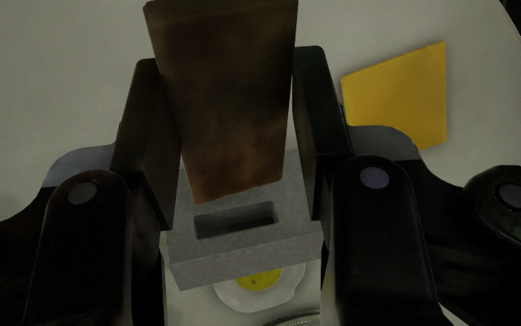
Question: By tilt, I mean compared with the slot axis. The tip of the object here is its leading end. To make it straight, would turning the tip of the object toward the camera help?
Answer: Yes
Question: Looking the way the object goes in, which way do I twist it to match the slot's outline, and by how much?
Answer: Clockwise, 7°
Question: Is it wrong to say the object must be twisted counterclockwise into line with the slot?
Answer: Yes
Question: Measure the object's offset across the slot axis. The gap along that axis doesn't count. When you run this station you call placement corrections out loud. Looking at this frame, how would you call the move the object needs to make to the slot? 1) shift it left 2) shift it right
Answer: 1
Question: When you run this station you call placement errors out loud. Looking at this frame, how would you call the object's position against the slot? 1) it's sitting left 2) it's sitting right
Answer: 2
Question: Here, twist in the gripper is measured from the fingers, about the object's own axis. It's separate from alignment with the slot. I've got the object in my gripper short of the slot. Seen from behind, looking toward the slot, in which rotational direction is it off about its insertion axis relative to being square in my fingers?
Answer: Counter-clockwise
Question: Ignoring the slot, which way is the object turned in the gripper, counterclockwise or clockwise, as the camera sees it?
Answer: It's turned counterclockwise in the gripper.
